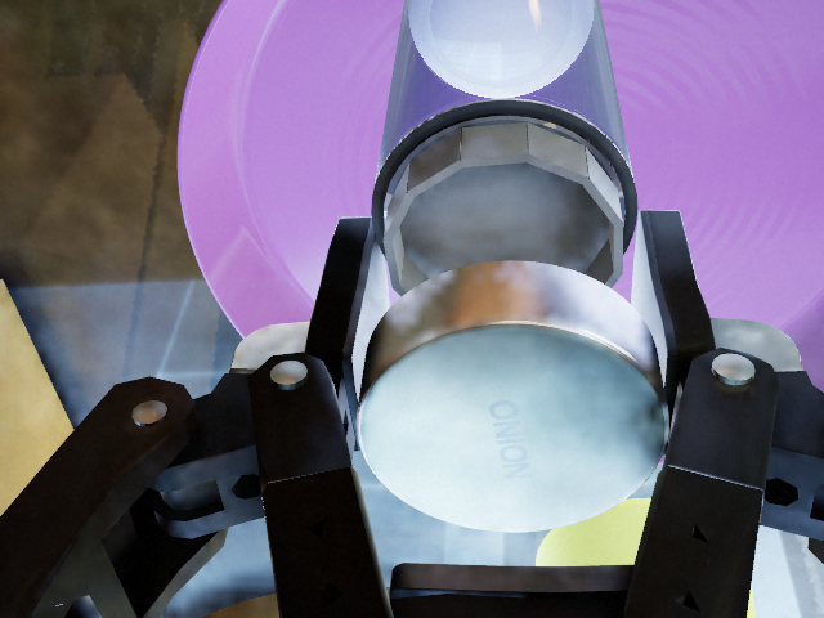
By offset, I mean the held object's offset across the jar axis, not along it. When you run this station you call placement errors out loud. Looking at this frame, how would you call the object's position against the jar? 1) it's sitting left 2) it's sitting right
2
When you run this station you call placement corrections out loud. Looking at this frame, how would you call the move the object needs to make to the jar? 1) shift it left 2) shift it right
1
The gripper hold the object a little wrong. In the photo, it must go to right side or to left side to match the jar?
Left side
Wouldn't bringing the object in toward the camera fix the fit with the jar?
Yes
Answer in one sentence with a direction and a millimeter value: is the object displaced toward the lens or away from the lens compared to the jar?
It is displaced 9.6 mm away from the lens.
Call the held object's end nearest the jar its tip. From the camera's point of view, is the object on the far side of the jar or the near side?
The far side
